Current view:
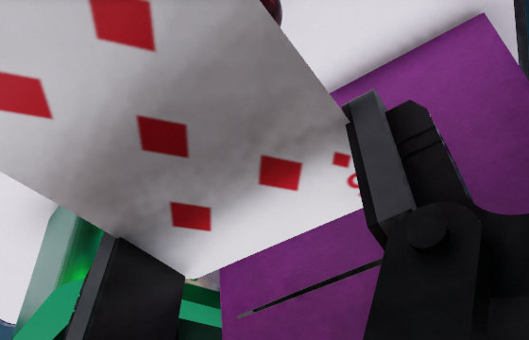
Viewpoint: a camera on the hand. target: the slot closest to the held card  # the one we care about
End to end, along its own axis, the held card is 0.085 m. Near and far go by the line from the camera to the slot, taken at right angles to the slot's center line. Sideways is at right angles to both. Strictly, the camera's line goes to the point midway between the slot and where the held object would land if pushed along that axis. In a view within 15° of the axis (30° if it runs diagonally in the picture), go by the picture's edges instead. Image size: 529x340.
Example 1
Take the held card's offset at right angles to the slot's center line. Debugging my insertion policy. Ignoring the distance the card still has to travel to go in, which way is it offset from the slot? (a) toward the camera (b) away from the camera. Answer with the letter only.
a
